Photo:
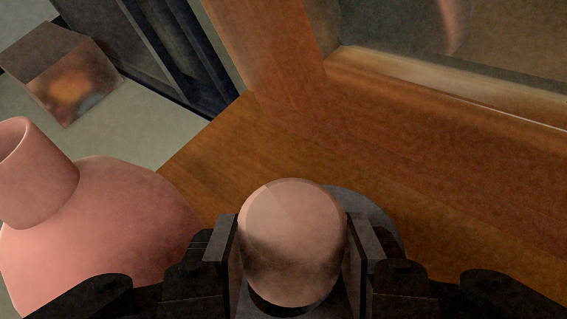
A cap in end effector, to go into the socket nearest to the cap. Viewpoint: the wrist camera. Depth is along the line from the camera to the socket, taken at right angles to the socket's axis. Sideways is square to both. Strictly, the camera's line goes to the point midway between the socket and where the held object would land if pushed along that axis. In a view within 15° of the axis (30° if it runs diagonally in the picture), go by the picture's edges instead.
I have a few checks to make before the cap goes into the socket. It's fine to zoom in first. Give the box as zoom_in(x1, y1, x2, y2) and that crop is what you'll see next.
zoom_in(210, 109, 420, 319)
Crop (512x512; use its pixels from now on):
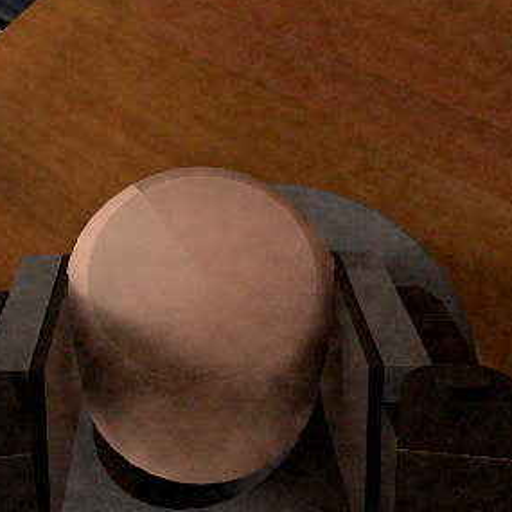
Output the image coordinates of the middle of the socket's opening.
[200, 396]
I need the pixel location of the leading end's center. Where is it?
[199, 364]
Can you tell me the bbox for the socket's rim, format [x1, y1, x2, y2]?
[92, 296, 314, 509]
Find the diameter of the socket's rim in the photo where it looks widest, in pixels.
239 px
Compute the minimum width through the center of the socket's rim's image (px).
193 px
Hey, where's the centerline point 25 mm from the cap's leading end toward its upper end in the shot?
[201, 283]
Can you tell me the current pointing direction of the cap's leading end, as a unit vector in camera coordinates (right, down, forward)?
[0.01, 0.57, 0.82]
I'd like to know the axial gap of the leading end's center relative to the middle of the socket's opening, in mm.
8.3 mm
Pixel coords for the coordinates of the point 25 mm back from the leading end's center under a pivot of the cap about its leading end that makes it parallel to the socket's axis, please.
[131, 261]
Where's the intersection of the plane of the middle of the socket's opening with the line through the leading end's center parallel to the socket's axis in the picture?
[219, 394]
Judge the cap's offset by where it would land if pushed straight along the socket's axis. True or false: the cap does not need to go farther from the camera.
False
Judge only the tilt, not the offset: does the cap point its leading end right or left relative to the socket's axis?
Left
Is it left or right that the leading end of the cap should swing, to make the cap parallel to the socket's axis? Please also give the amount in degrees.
Right, 13°
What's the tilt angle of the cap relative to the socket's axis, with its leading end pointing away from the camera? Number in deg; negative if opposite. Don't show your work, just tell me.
+19
